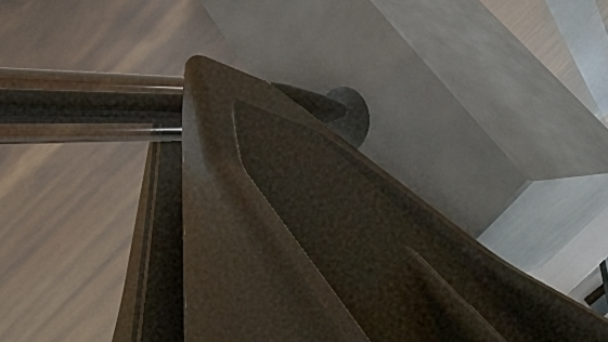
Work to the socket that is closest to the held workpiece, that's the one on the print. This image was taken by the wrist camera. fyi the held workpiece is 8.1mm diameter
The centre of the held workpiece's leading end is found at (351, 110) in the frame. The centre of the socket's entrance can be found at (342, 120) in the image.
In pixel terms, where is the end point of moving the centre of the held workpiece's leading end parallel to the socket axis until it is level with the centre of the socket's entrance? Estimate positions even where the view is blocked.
(354, 110)
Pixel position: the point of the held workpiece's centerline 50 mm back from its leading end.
(70, 106)
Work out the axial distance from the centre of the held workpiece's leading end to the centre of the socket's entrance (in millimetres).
1 mm
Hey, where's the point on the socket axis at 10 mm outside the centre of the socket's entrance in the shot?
(301, 119)
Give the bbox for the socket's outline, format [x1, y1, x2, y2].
[317, 86, 369, 153]
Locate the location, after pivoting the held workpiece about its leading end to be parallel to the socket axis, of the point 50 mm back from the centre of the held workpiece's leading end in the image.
(75, 102)
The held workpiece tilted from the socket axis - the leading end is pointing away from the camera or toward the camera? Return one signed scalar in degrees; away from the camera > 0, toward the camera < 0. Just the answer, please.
-1
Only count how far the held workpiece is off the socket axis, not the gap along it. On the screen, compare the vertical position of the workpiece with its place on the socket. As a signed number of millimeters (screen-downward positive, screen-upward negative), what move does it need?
+2 mm
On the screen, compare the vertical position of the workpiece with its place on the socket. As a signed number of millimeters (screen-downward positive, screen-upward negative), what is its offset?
-2 mm
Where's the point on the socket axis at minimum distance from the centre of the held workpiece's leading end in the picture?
(339, 119)
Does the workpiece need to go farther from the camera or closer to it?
Farther from the camera, by 2 mm.
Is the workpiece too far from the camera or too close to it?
Too close to the camera, by 2 mm.
